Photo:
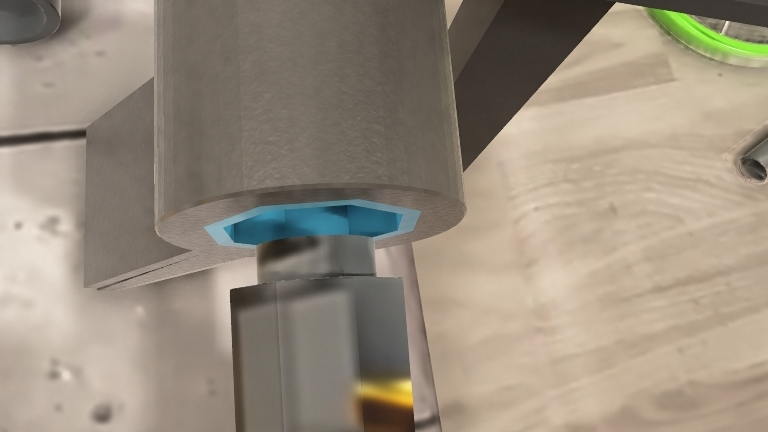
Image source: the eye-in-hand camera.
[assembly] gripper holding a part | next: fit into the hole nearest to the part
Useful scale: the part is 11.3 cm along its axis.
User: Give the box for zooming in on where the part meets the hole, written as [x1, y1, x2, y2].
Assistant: [140, 32, 540, 432]
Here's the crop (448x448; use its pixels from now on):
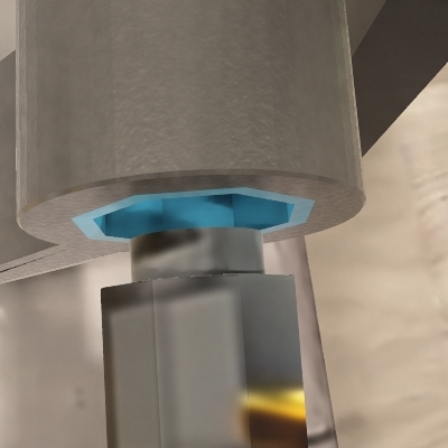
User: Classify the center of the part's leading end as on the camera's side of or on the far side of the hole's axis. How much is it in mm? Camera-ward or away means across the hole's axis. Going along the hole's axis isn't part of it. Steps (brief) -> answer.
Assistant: Leading end at (196, 236), hole at (195, 220)
Gap along the axis ≈ 2.6 mm
Pushed straight in, it lands at (195, 220)
Its miss has a component of 0.1 px away from the camera
Scale that way ≈ 1.33 px/mm
Offset = 0.1 / 1.33 = 0.1 mm
=> far side, 0.1 mm
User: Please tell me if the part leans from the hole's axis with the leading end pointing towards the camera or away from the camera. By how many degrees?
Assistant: towards, 5°
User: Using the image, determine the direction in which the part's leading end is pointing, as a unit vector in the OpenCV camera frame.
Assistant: [-0.07, -0.99, 0.15]
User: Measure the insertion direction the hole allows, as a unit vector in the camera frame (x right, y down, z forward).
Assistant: [-0.08, -0.97, 0.23]
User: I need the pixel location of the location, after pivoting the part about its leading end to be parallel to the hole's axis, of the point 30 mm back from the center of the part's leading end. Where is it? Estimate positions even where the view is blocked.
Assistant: (206, 427)
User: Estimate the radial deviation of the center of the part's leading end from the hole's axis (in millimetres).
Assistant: 0.1 mm
